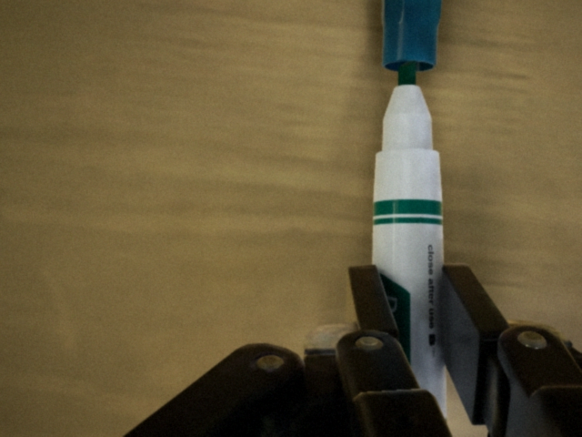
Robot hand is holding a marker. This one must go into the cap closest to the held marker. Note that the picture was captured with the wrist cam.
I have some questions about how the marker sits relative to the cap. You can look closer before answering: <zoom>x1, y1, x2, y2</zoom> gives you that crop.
<zoom>320, 0, 480, 160</zoom>
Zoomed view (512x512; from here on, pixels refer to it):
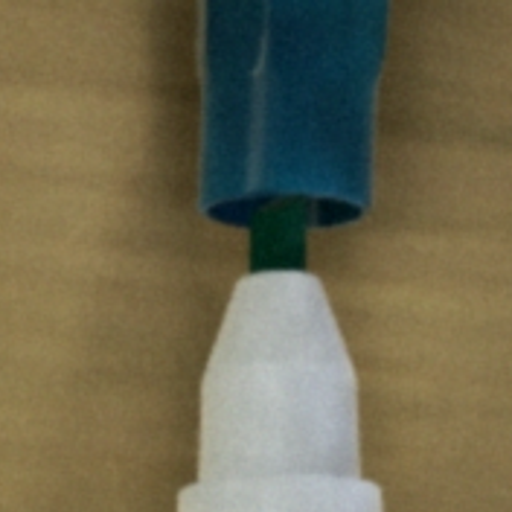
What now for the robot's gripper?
Tilt the marker's tail end 2° left and 5° farther from the camera, pivoting on its leading end. Move the marker 9.9 mm farther from the camera. Then slide it straight in.
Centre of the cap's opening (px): (284, 212)
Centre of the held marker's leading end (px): (282, 191)
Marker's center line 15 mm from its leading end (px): (283, 375)
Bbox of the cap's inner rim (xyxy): [206, 194, 362, 229]
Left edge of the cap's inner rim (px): (206, 212)
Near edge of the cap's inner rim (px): (285, 194)
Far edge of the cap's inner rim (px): (283, 229)
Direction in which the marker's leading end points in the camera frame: [0.01, -1.00, 0.09]
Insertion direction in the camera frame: [0.04, -1.00, 0.00]
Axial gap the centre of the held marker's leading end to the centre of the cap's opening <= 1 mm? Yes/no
Yes
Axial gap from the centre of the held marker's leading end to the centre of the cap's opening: 0.5 mm
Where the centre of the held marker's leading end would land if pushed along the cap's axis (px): (282, 184)
